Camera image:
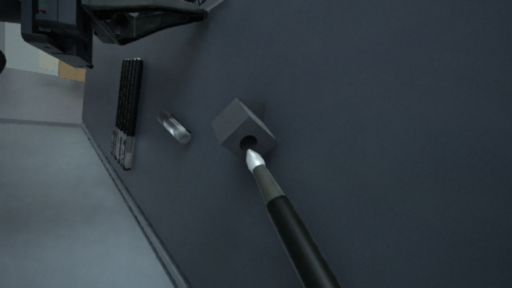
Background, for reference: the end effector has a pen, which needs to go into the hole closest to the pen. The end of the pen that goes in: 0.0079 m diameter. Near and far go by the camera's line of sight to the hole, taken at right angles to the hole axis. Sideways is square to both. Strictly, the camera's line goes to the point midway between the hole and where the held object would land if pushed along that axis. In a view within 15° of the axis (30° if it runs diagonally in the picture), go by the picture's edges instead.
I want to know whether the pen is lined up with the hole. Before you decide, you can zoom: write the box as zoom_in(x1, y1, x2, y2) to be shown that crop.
zoom_in(200, 110, 300, 210)
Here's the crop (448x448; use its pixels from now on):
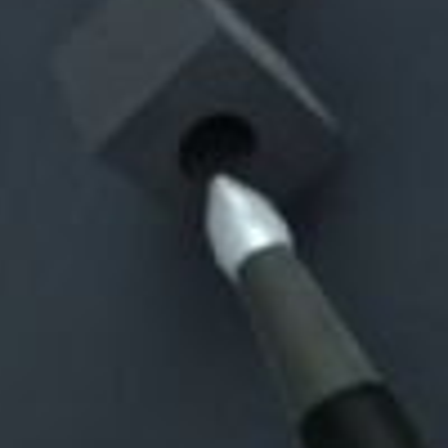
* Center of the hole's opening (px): [216, 149]
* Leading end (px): [218, 182]
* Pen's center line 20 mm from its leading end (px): [292, 317]
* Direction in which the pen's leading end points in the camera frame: [-0.38, -0.64, 0.67]
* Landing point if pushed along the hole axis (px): [213, 172]
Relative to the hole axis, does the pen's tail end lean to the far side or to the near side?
Far side
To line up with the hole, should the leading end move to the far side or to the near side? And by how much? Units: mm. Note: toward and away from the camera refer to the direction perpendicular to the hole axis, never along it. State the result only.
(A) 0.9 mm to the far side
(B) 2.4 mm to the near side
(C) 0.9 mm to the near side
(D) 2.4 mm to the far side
B
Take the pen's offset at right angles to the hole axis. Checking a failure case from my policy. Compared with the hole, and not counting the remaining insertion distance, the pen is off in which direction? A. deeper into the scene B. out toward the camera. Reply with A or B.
A
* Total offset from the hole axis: 2.9 mm
